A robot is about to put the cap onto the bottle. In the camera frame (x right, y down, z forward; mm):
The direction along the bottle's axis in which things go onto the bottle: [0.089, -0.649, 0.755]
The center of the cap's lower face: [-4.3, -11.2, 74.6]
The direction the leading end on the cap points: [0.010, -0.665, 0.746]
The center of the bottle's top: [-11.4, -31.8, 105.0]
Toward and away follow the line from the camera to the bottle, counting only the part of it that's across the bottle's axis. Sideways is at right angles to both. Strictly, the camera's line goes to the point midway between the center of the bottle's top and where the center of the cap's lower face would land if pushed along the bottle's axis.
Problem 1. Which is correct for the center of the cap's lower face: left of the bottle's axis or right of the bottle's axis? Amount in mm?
Right, 8.3 mm
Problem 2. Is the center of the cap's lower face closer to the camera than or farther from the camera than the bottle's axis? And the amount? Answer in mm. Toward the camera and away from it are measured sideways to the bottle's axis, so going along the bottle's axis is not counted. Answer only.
Closer, 7.4 mm
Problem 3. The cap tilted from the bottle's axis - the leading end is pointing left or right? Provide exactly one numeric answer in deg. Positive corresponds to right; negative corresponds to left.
-5
